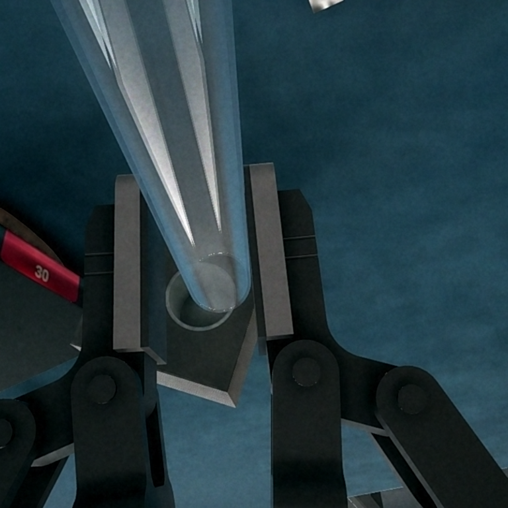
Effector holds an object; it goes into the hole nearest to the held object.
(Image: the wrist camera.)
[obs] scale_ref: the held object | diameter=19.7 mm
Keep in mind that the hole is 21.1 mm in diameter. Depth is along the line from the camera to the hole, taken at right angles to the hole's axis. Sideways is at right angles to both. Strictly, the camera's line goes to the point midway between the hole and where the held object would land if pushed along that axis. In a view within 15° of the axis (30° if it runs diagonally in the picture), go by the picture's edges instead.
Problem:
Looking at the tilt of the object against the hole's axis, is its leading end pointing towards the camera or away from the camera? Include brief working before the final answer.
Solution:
Leading end at (219, 282)
50 mm back along its center line: (205, 227)
If it were straight, that would be at (200, 215)
The difference has a component of 12.4 px towards the camera
At about 3.85 px/mm, that's 12.4 / 3.85 = 3.2 mm
Its back end leans asin(3.2 / 50) = 4° that way, so its leading end points away from the camera
=> away
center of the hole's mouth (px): (200, 295)
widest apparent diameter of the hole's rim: 65 px
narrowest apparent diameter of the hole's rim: 61 px
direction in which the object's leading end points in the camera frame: [0.01, 0.30, 0.95]
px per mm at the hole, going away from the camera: 2.9
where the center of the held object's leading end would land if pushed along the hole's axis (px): (222, 290)
